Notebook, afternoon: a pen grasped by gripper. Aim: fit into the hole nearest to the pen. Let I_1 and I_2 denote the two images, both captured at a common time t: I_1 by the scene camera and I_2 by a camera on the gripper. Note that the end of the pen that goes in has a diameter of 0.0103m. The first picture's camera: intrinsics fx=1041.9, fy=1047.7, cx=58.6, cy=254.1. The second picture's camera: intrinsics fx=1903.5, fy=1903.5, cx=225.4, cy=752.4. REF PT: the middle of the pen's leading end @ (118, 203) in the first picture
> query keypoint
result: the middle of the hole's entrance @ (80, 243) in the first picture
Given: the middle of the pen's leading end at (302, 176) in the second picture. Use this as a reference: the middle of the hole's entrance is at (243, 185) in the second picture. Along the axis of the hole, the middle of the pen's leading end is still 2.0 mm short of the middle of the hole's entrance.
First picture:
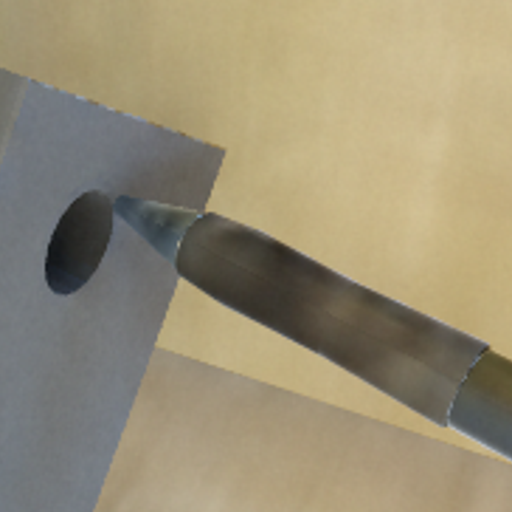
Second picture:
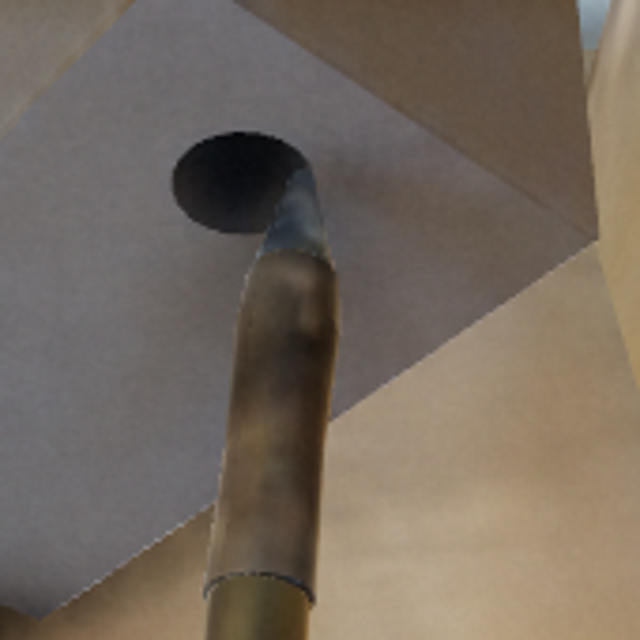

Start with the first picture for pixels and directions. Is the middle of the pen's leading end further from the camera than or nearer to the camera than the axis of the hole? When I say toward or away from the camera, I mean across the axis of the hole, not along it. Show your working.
The first picture: leading end at (118, 203), hole at (80, 243)
The second picture: leading end at (302, 176), hole at (243, 185)
Let g be the gap along the axis, d the offset away from the first picture's camera, and s the offset downward in the first picture
s ≈ -6.9 mm
In the first picture it looks 2.5 mm out along the axis: 0.87 g + 0.49 d + 0.01 s = 2.5
In the second picture it looks 6.1 mm across the axis (right is positive): 0.69 d - 0.72 s = 6.1
Solving: g = 2.0 mm, d = 1.6 mm
Final answer: Further

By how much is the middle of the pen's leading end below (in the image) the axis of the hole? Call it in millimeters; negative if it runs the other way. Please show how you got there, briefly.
Leading end at (118, 203), hole at (80, 243)
Gap along the axis ≈ 2.0 mm
Pushed straight in, it lands at (105, 198)
Its miss has a component of 51.5 px toward the top of the picture
Scale that way ≈ 7.46 px/mm
Offset = 51.5 / 7.46 = 6.9 mm
Final answer: -6.9

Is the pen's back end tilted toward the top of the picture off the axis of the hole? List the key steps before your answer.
Leading end at (118, 203)
50 mm back along its center line: (470, 386)
If it were straight, that would be at (488, 353)
The difference has a component of 37.0 px toward the bottom of the picture
At about 9.15 px/mm, that's 37.0 / 9.15 = 4.0 mm
Its back end leans asin(4.0 / 50) = 5° that way, so its leading end points toward the top of the picture
Final answer: No
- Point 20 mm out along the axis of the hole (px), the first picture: (208, 299)
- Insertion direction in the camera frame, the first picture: [-0.79, -0.36, 0.50]
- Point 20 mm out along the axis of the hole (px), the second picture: (241, 337)
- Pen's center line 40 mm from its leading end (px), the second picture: (272, 508)
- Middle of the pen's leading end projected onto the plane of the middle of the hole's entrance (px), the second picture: (302, 161)

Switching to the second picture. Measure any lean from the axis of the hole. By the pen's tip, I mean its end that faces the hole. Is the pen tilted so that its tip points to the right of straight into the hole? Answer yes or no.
yes
